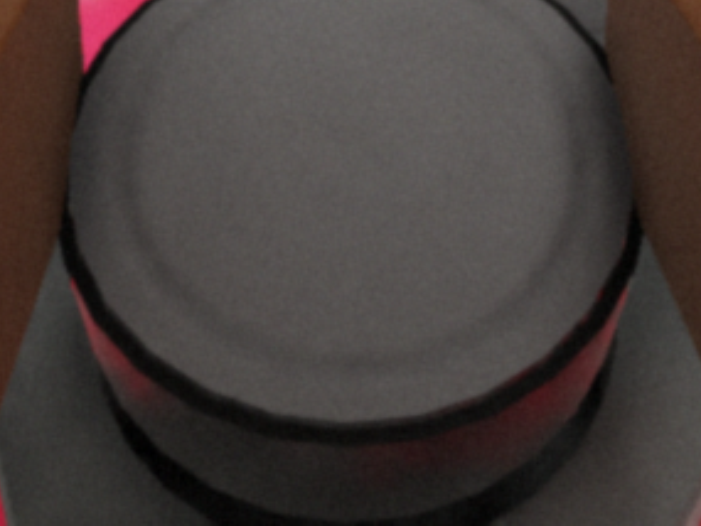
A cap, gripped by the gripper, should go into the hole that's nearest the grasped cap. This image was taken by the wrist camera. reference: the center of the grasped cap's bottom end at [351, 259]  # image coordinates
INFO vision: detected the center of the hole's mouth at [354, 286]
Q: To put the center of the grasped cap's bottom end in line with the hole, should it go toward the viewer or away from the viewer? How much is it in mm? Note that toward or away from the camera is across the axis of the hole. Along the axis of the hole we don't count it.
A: 0 mm

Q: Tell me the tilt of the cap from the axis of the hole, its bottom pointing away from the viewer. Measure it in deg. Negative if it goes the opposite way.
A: 3.6

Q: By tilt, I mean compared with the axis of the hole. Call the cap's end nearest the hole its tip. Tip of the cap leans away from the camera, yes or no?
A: Yes

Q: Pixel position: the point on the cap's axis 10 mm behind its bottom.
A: [351, 180]

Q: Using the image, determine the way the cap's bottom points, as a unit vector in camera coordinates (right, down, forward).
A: [0.00, 0.66, 0.75]

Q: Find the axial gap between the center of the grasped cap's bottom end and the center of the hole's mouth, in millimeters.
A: 3 mm

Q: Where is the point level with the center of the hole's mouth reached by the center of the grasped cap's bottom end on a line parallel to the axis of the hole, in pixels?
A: [351, 284]

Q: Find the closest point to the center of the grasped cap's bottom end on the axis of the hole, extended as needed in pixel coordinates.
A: [354, 261]
